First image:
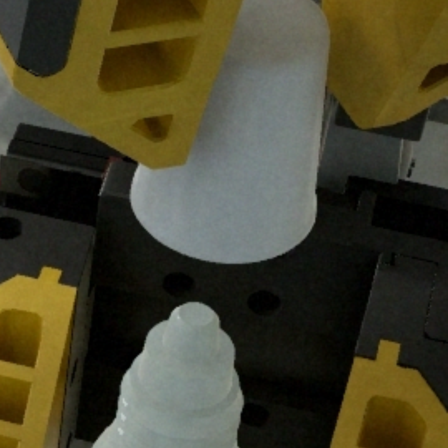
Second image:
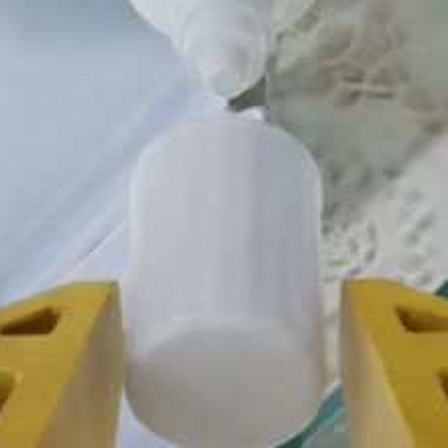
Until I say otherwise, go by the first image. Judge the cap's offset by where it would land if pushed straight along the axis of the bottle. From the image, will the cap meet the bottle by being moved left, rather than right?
Yes

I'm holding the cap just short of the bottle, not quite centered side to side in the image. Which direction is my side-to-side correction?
Leftward.

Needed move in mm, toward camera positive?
-2.6 mm
